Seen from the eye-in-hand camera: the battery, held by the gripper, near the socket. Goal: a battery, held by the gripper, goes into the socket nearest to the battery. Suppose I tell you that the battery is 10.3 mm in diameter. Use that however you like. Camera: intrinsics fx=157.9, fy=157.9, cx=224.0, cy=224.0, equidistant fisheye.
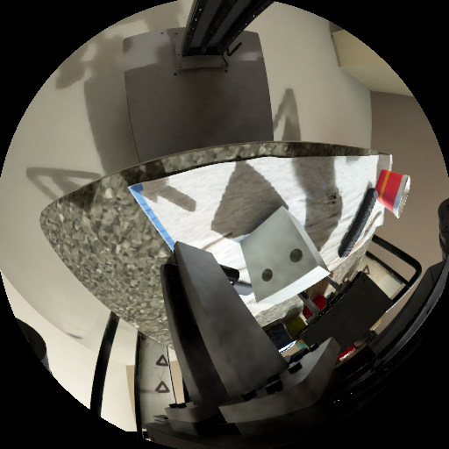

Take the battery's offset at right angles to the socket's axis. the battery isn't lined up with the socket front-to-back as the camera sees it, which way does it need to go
forward, toward the camera
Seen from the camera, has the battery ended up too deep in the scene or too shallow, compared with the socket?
Too deep
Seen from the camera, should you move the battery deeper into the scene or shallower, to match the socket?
Shallower
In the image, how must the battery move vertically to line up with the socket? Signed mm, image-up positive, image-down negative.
+7.4 mm
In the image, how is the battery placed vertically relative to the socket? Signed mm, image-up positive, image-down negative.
-7.4 mm
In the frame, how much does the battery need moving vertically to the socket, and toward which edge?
7.4 mm, toward the top edge
